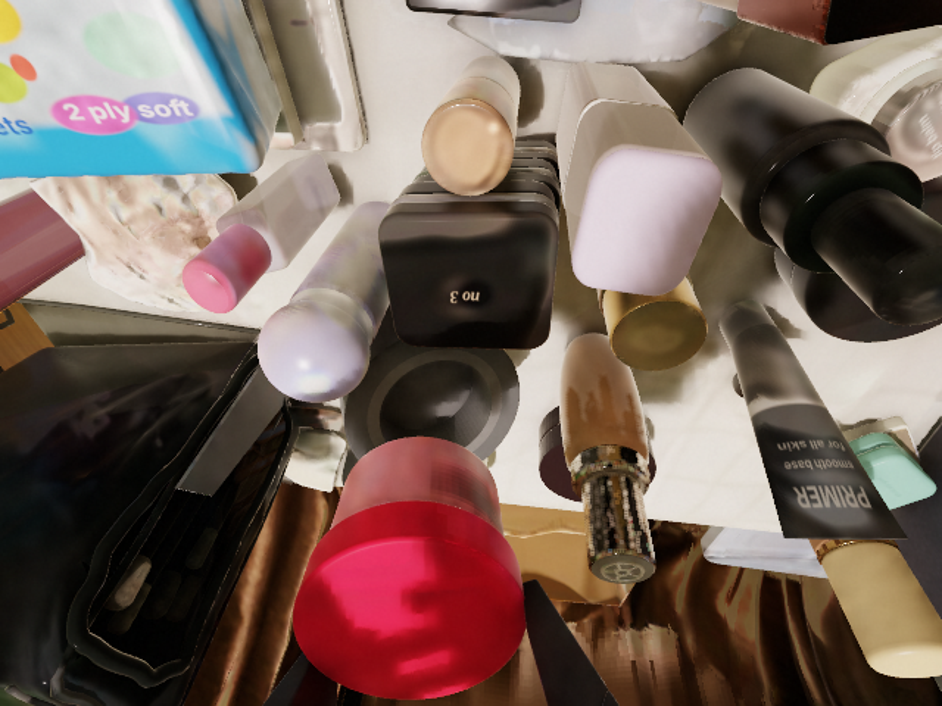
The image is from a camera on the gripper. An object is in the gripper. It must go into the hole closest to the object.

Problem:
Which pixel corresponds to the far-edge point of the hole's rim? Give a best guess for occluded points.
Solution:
(454, 453)
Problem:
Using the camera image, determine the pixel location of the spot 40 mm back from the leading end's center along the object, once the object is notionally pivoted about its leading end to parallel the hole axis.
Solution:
(461, 611)
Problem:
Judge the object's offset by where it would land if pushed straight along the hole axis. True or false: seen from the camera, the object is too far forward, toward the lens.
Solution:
True
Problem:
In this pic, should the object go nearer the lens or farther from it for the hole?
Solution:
Farther
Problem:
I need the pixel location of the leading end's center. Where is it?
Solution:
(421, 499)
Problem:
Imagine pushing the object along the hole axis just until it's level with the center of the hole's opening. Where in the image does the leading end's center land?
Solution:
(386, 401)
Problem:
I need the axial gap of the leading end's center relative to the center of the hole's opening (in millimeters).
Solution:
61 mm
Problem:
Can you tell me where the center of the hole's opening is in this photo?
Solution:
(437, 412)
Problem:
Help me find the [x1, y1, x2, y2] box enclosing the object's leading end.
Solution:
[343, 435, 497, 557]
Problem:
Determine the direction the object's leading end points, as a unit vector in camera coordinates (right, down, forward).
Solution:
[-0.05, -0.39, 0.92]
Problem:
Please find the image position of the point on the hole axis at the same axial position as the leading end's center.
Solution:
(486, 507)
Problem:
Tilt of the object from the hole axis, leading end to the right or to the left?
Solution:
right
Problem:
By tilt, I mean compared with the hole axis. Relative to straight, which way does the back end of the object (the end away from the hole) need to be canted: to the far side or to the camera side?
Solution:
Far side
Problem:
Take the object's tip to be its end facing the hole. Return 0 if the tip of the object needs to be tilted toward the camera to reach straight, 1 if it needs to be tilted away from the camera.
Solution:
0
